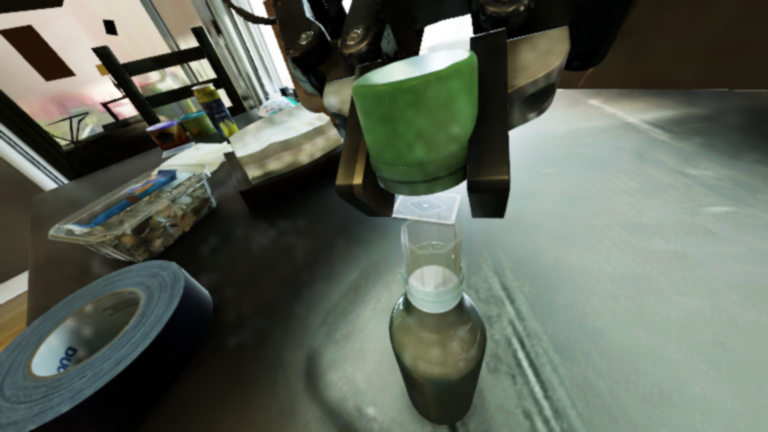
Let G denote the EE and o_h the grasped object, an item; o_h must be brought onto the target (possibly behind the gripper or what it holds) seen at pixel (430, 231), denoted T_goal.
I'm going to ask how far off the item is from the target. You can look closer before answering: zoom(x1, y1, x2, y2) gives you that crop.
zoom(300, 30, 590, 320)
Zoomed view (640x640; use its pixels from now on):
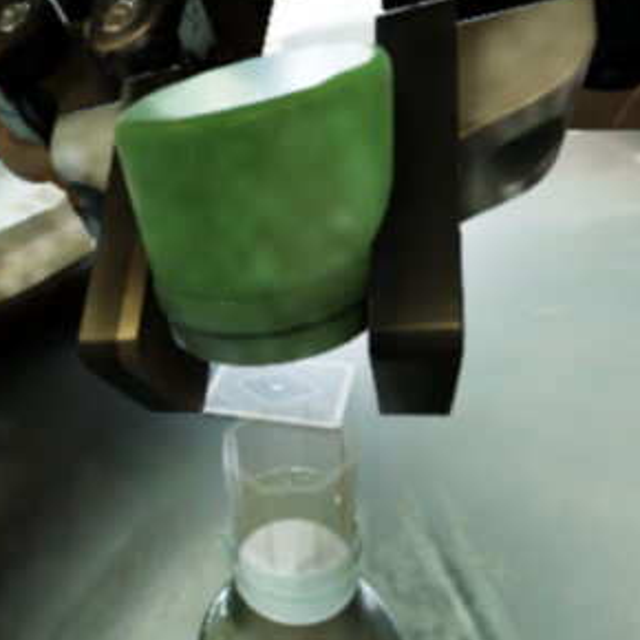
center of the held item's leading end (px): (275, 303)
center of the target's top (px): (288, 443)
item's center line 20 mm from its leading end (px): (247, 114)
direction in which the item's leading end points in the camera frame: [0.23, 0.76, 0.61]
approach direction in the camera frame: [0.17, 0.76, 0.63]
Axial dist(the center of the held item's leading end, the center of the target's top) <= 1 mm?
no
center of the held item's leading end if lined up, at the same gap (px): (278, 288)
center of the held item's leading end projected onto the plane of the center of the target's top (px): (286, 461)
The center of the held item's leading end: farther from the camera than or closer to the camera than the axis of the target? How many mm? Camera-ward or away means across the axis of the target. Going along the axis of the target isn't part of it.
closer, 3.6 mm
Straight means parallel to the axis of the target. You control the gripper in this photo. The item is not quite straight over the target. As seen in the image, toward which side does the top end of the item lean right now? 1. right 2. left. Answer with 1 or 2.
2
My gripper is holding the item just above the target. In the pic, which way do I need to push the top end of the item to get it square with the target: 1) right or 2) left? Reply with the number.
1
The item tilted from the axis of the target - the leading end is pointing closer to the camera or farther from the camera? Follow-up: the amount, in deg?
closer, 1°
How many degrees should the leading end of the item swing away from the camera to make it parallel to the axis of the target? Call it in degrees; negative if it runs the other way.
1
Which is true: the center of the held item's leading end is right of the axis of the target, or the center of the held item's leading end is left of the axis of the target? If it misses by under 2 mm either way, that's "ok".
ok
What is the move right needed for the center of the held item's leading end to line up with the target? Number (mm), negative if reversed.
0.4
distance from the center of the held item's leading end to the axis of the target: 3.6 mm
